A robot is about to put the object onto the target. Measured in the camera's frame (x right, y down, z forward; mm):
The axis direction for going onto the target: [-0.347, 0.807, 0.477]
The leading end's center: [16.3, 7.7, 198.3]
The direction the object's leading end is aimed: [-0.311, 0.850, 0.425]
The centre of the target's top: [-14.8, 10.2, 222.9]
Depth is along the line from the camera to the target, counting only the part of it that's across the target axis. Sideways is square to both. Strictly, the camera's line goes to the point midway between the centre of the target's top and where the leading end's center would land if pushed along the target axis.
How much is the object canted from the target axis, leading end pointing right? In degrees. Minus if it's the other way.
3
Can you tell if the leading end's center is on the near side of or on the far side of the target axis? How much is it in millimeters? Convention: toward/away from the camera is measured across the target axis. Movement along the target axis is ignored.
Near side, 14.0 mm
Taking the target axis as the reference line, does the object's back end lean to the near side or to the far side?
Far side
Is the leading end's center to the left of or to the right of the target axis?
Right
